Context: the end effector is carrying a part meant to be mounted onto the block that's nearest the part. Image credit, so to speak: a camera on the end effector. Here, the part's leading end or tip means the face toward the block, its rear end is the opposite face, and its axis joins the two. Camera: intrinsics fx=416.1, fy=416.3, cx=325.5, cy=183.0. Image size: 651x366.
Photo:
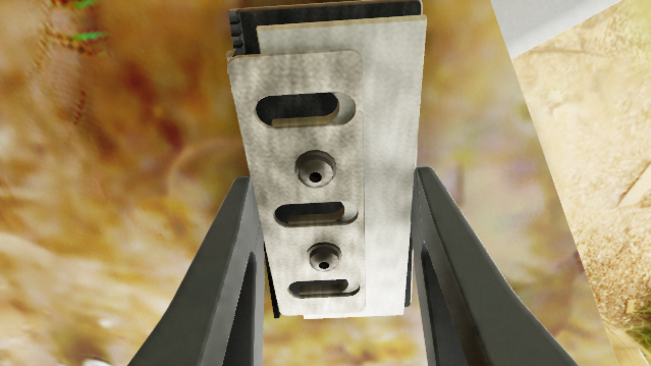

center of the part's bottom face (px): (335, 201)
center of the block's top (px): (335, 183)
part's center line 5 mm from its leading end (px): (335, 215)
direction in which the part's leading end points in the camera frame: [0.00, -0.60, 0.80]
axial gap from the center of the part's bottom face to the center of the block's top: 14 mm
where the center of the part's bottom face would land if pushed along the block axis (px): (335, 176)
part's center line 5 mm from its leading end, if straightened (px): (335, 212)
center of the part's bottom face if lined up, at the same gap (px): (335, 209)
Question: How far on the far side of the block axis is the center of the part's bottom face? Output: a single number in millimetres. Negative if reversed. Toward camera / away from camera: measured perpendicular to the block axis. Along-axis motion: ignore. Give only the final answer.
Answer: -2
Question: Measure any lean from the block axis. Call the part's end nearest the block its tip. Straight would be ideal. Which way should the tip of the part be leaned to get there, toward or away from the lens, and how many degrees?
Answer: Away from the lens, 11°
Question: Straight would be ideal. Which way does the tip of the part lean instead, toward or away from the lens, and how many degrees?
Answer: Toward the lens, 11°
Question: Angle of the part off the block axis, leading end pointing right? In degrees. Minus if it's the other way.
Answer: -1
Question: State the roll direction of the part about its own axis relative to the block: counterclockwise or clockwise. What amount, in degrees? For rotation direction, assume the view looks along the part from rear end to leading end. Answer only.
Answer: 1° clockwise
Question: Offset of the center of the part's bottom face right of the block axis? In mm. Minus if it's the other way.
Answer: 0
